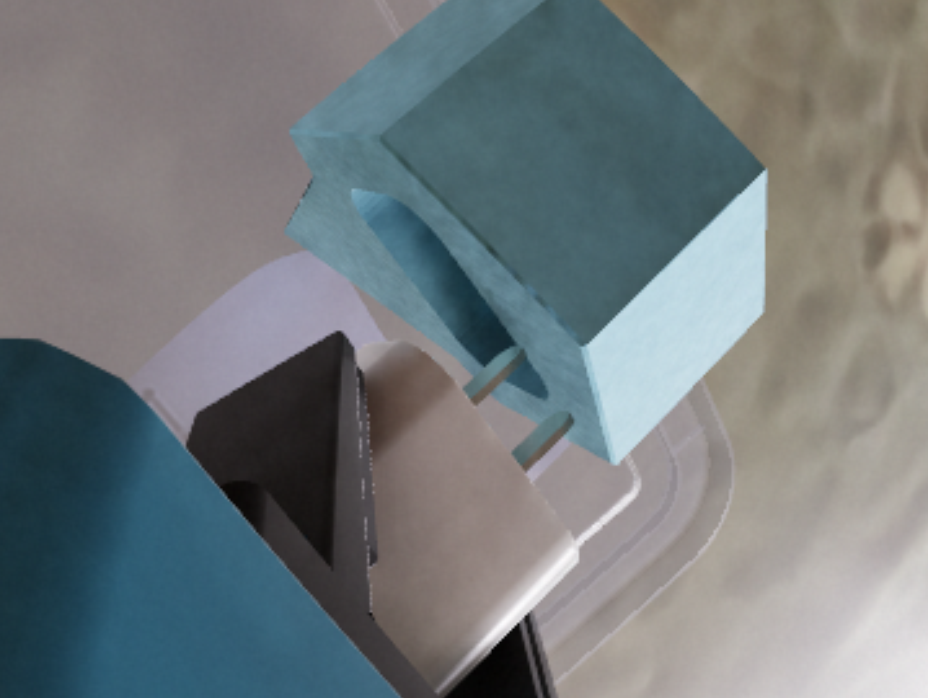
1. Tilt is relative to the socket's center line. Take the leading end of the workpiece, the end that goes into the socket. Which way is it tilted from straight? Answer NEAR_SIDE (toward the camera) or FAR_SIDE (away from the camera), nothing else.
FAR_SIDE
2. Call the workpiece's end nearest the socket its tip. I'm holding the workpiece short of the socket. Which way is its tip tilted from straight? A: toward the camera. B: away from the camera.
B
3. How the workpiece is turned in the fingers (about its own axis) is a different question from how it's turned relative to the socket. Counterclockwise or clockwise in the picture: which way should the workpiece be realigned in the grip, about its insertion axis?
clockwise
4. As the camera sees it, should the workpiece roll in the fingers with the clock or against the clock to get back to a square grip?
with the clock
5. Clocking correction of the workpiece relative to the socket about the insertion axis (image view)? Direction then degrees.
CW 12 deg
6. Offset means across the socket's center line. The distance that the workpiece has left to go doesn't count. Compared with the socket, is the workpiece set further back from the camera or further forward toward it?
Further forward
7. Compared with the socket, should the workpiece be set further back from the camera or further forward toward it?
Further back
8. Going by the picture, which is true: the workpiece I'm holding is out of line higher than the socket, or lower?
lower
